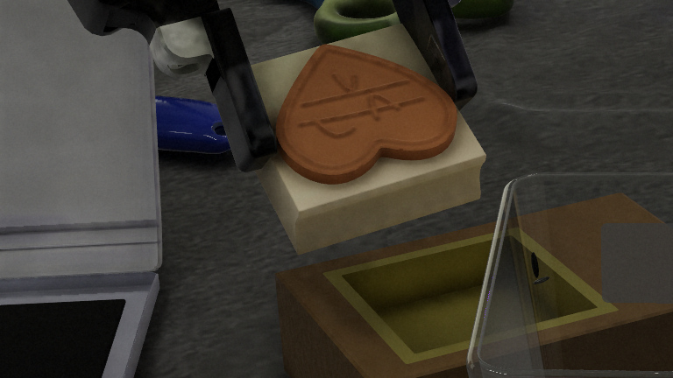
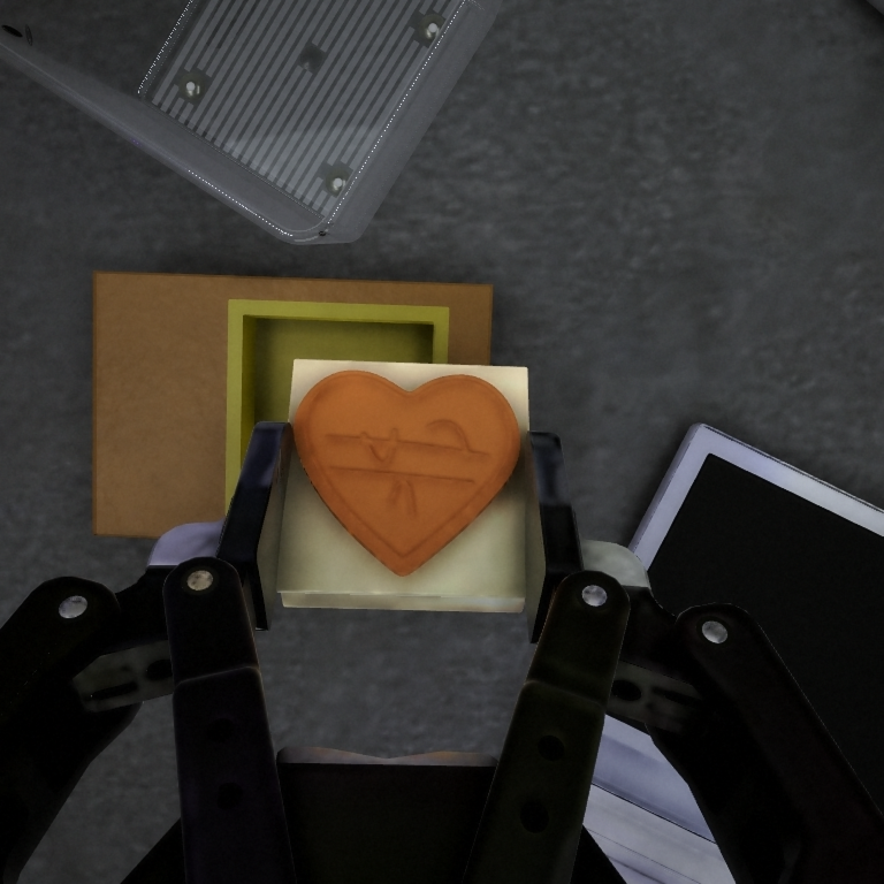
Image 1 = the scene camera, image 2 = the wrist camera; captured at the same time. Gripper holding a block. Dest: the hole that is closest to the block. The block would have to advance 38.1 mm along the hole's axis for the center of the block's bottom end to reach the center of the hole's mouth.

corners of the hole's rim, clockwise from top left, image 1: (340, 275), (511, 235), (598, 307), (414, 353)
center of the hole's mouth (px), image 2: (335, 413)
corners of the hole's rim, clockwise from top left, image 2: (242, 314), (433, 321), (426, 511), (239, 502)
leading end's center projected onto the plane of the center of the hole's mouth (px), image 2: (419, 476)
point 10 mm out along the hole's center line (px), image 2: (328, 415)
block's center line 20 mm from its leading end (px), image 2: (407, 467)
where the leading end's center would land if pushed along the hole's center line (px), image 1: (361, 286)
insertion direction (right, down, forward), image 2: [0.04, -0.09, 1.00]
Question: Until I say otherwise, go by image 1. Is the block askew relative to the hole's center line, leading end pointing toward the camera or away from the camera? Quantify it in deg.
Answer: away, 27°
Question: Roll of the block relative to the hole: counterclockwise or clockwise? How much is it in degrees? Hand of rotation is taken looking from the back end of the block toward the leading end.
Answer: counterclockwise, 1°
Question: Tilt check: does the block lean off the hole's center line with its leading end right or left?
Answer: left
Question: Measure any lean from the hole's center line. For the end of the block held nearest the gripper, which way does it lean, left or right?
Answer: right
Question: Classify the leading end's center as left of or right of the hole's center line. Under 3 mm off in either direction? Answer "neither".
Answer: left
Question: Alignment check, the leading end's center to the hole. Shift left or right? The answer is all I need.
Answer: right
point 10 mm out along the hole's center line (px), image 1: (464, 257)
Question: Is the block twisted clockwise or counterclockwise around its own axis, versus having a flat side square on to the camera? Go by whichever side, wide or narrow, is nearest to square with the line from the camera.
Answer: counterclockwise
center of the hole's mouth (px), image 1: (465, 291)
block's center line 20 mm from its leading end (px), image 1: (354, 106)
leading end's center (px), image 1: (351, 157)
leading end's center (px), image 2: (407, 497)
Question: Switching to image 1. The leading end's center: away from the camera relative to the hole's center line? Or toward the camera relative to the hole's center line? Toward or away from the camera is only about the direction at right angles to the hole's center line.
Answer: away
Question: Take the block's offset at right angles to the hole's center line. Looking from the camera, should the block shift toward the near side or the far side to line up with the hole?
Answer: Near side
